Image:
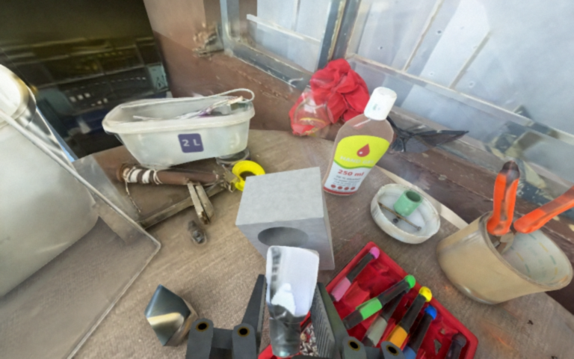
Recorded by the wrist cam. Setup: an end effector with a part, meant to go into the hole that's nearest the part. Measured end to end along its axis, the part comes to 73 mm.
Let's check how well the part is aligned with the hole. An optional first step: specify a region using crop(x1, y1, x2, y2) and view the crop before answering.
crop(190, 129, 420, 359)
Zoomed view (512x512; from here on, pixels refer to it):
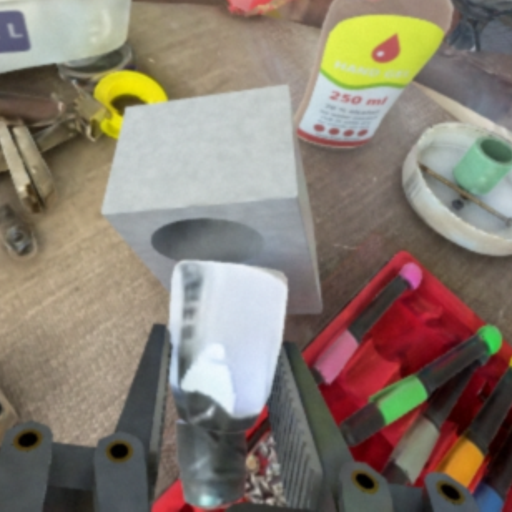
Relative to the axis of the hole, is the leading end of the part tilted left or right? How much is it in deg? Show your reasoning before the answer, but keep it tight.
Leading end at [230, 267]
50 mm back along its center line: [216, 420]
If it were straight, that would be at [227, 423]
The difference has a component of 9.8 px left
At about 3.07 px/mm, that's 9.8 / 3.07 = 3.2 mm
Its rear end leans asin(3.2 / 50) = 4° that way, so its leading end points right
Final answer: 4° right
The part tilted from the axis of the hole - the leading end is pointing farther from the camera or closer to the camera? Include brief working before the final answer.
If it were straight, the part would be seen about 67° from end-on
It's seen about 86° from end-on
Its rear end leans 86 - 67 = 19° farther from the camera, so its leading end points closer to the camera
Final answer: closer
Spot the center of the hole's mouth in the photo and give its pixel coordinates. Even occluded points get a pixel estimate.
[207, 243]
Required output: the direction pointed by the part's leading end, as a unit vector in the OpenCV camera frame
[0.11, -0.92, 0.38]
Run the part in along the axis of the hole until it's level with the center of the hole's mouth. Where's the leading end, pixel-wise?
[231, 247]
